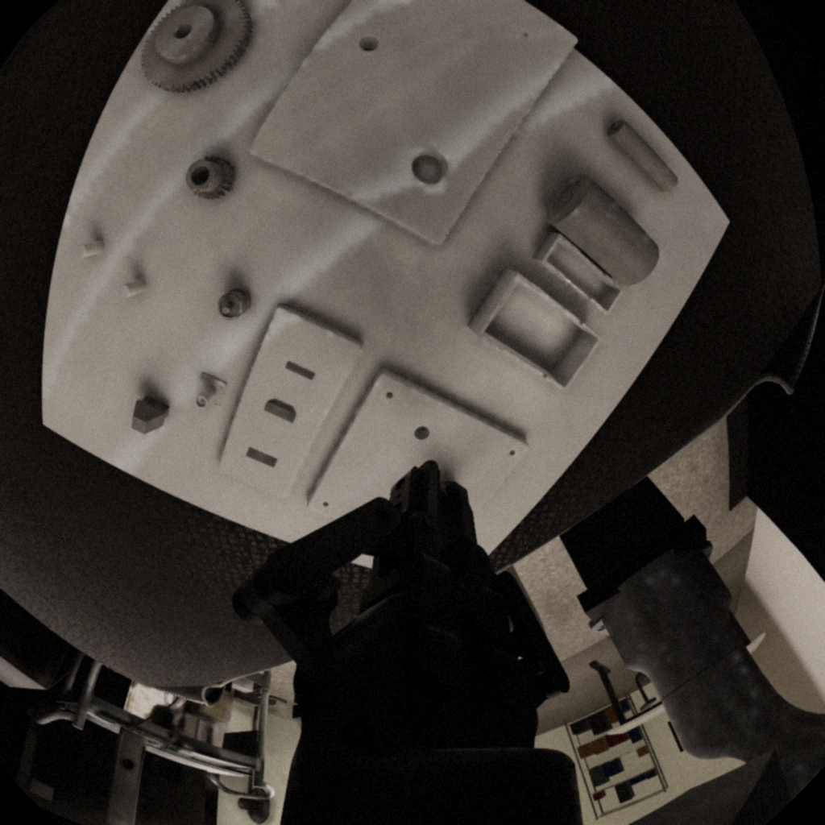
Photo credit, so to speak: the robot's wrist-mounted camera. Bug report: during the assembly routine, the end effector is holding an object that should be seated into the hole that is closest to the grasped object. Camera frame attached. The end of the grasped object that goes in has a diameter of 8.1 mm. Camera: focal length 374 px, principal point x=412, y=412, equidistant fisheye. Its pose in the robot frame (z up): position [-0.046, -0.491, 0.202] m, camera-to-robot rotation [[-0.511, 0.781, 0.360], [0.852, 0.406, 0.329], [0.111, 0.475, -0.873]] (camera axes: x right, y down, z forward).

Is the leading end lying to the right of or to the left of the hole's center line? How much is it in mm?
0 mm
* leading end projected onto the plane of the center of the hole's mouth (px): x=422, y=436
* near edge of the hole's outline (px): x=420, y=427

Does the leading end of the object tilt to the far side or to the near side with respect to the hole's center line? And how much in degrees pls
Hard to tell from this view: somewhere between 20.0° to the near side and 12.0° to the far side. I'd look again from closer, or from another side.

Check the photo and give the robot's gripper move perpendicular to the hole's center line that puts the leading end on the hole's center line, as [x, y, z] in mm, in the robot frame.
[-1.8, -1.7, 0.0]

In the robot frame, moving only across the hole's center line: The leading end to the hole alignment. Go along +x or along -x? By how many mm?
-x, 2 mm
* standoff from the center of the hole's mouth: 30 mm

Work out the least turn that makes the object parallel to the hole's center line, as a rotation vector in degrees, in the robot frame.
[-7, 0, 0]

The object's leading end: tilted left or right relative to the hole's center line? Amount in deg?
Hard to tell from this view: somewhere between 6.0° left and 26.0° right. I'd look again from closer, or from another side.
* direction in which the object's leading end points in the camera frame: [0.00, -0.41, 0.91]
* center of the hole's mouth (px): x=421, y=433

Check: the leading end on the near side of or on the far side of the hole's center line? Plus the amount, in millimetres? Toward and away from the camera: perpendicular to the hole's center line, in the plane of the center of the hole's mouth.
far side, 2 mm

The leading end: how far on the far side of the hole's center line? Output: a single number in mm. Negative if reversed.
2
